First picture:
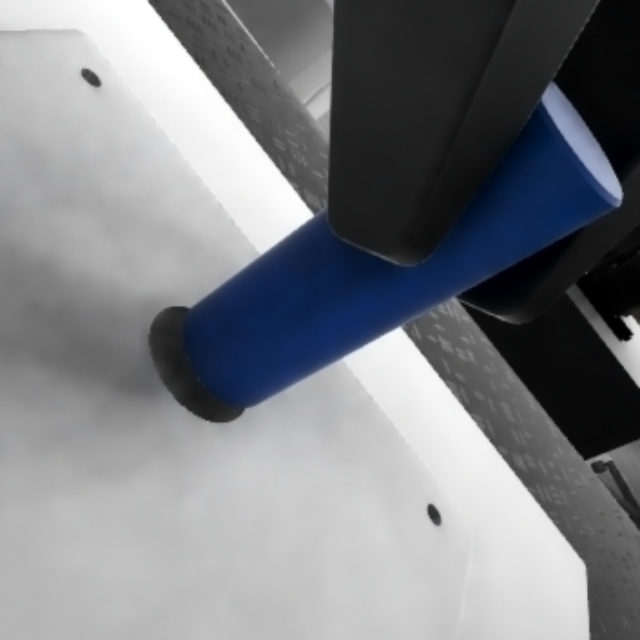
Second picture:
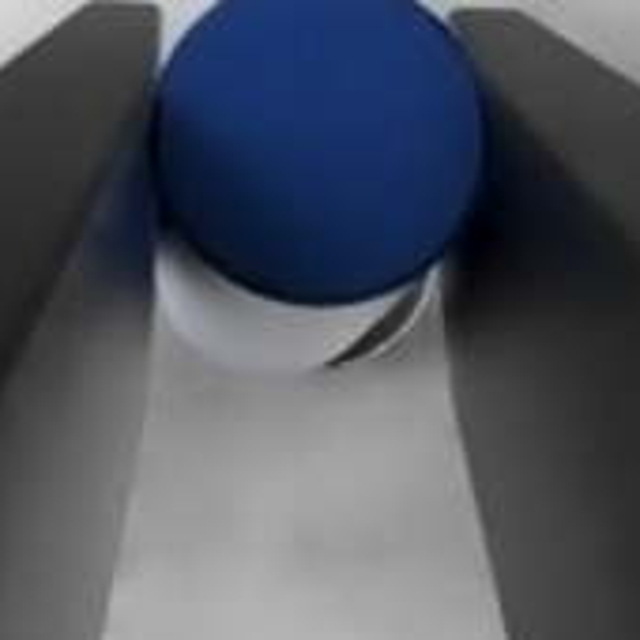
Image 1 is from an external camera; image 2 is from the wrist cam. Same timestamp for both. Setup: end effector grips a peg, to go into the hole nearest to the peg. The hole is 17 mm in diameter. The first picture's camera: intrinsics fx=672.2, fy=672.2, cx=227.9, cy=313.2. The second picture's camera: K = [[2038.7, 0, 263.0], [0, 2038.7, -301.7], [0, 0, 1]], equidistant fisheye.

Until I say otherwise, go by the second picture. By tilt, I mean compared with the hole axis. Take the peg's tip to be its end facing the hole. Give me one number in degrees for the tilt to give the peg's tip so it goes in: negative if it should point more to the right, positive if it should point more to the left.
-2°
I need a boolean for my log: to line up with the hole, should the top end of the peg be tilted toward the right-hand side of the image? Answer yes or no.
no
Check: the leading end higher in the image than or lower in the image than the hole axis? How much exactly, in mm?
Lower, 1 mm
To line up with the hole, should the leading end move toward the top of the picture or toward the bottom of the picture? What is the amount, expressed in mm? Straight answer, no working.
Up, 1 mm
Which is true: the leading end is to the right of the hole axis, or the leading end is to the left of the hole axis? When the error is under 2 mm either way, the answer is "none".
Left
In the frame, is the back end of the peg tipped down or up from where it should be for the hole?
up
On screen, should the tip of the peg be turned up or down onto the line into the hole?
up
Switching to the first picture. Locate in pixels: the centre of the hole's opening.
[202, 362]
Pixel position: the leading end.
[226, 354]
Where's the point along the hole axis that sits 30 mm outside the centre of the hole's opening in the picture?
[381, 234]
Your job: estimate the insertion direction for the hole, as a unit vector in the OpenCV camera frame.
[-0.67, 0.50, 0.55]
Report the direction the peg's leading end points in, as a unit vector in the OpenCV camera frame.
[-0.65, 0.45, 0.61]
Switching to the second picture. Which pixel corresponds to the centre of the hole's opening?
[317, 245]
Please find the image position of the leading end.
[270, 263]
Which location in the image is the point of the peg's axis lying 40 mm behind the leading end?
[308, 168]
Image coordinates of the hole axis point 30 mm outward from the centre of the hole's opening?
[332, 214]
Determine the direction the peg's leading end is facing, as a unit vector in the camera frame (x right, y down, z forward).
[-0.04, 0.39, 0.92]
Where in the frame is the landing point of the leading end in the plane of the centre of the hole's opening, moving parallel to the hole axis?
[270, 264]
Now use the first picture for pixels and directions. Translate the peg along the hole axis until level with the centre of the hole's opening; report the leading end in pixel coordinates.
[218, 359]
